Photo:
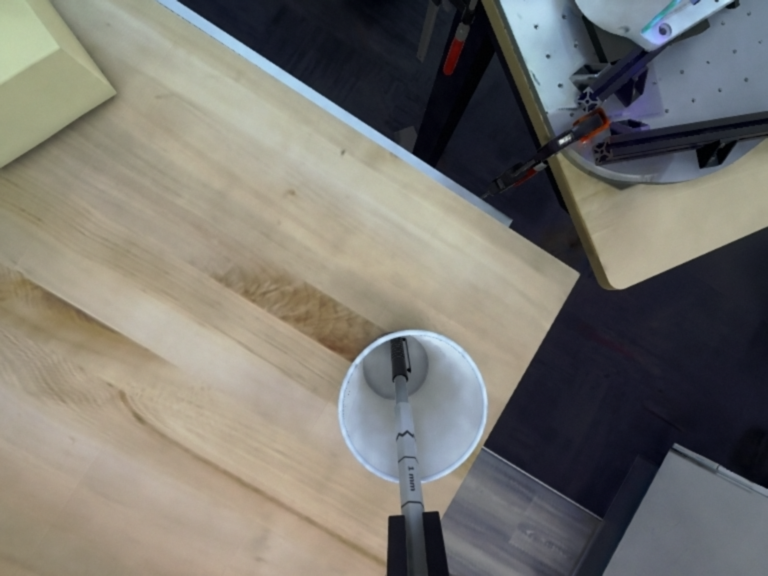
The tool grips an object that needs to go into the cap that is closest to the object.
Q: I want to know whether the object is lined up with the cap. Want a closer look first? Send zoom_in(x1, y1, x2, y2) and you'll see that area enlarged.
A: zoom_in(350, 340, 450, 440)
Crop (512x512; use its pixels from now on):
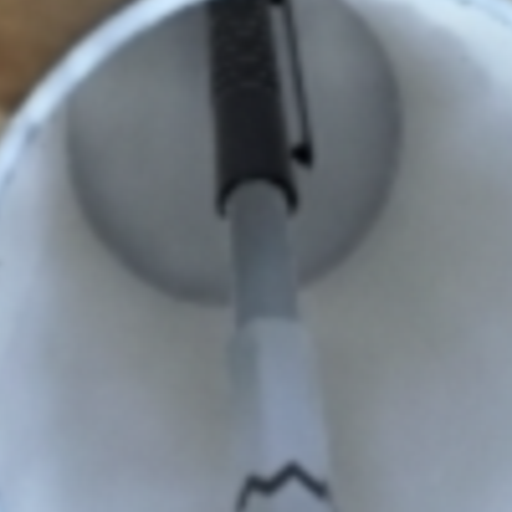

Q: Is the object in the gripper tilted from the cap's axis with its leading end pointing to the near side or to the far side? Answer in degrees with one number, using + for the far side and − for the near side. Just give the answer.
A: +7

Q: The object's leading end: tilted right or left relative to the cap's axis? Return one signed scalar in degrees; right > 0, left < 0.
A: 0

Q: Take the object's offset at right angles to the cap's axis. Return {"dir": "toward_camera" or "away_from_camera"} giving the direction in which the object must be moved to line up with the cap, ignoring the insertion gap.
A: {"dir": "away_from_camera"}
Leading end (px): (256, 204)
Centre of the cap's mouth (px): (257, 204)
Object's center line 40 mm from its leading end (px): (278, 434)
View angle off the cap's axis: 49°
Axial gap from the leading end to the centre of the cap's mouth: 2.6 mm
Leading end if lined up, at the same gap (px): (258, 217)
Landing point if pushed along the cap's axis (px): (254, 190)
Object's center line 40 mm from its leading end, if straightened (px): (282, 459)
